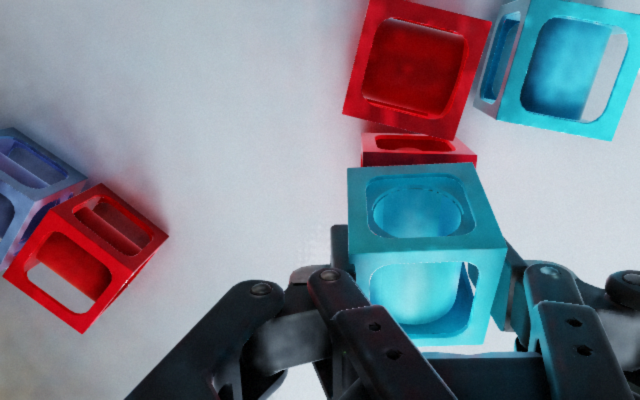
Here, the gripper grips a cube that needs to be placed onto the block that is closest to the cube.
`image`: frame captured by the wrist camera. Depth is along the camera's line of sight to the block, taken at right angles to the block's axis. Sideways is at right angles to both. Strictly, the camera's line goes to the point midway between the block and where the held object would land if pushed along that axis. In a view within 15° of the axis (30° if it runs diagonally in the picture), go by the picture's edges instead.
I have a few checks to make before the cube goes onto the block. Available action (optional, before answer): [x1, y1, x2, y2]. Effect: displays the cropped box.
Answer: [280, 80, 550, 350]
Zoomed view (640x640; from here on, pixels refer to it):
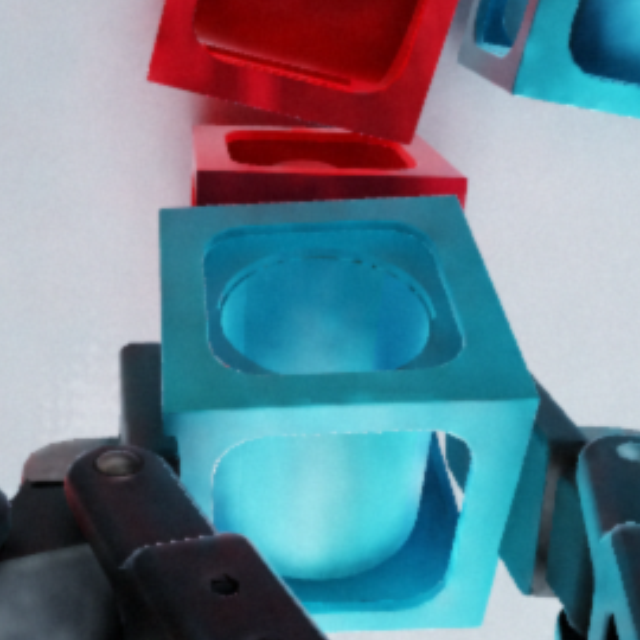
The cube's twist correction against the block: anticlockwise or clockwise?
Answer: The twist correction is clockwise.
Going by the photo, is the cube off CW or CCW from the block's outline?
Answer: It's off 2° CCW.
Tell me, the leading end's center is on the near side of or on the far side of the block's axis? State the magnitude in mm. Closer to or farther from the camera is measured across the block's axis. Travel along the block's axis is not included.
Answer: near side, 3.0 mm
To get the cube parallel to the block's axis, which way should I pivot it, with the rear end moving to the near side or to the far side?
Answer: near side
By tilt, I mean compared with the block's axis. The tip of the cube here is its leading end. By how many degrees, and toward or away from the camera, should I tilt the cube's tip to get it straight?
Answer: 19 degrees, away from the camera.
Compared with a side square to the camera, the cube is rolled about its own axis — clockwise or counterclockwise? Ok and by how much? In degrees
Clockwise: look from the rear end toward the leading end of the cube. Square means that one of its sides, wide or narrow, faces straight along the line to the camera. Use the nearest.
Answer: clockwise, 13 degrees
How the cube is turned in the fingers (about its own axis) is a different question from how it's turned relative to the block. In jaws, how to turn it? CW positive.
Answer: +2°
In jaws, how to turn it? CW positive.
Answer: +2°
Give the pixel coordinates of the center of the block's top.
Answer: (323, 302)
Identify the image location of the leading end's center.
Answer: (298, 315)
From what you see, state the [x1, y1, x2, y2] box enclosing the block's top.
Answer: [188, 170, 470, 426]
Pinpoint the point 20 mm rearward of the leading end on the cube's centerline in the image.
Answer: (318, 400)
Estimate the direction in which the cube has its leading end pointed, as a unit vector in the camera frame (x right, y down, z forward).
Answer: [0.00, -0.60, 0.80]
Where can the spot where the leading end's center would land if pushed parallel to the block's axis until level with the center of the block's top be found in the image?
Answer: (292, 294)
